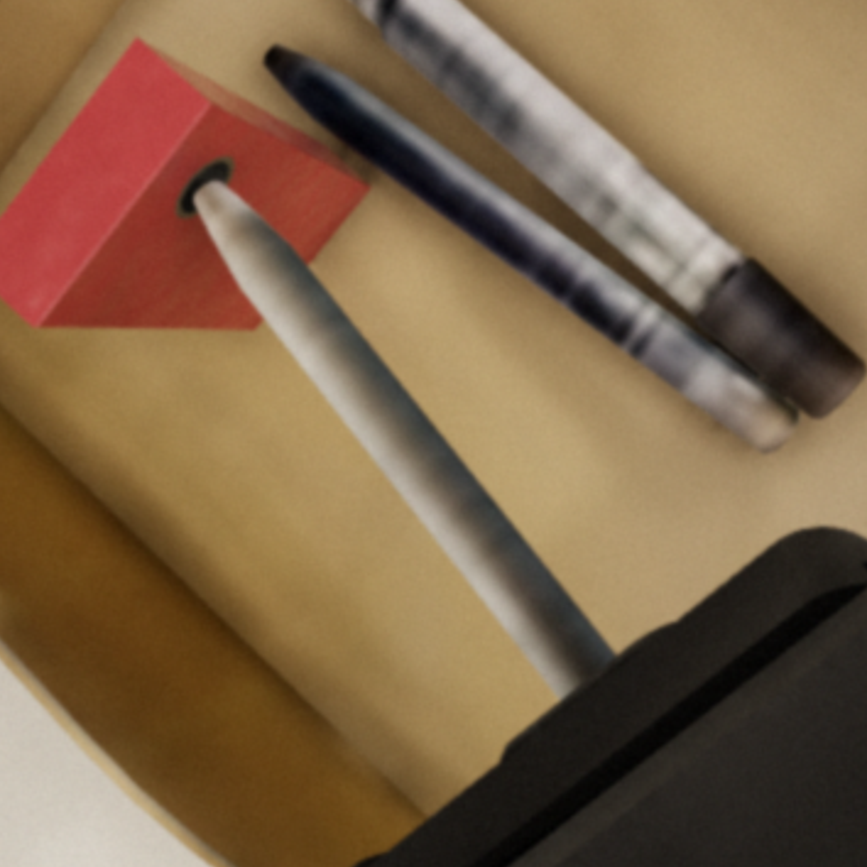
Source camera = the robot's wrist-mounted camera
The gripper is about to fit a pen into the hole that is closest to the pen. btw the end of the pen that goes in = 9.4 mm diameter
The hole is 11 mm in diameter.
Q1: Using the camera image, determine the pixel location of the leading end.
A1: (208, 193)
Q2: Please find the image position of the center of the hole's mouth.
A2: (205, 187)
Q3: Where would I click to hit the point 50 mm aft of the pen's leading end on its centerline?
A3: (386, 420)
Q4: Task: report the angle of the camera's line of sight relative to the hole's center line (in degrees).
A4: 67°
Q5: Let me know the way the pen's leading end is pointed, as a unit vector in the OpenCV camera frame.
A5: [-0.62, -0.76, 0.18]
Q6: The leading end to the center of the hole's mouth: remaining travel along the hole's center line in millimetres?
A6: 3 mm
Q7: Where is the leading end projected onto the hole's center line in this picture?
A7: (216, 197)
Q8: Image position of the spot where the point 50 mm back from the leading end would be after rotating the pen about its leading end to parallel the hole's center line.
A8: (429, 391)
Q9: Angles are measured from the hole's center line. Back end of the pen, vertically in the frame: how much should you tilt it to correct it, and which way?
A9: 9°, up
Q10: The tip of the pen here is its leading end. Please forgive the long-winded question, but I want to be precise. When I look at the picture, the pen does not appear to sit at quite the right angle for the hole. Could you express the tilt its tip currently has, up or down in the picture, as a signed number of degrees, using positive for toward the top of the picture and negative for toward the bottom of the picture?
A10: +9°
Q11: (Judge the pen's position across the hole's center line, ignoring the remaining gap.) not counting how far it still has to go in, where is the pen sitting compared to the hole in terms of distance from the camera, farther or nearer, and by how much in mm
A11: nearer, 4 mm
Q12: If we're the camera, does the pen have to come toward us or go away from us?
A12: away from us
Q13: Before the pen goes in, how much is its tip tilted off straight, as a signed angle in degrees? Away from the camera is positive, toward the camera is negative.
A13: +7°
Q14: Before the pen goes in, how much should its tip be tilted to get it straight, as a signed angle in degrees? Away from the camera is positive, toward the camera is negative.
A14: -7°
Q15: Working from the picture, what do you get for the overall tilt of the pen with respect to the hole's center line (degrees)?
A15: 12°
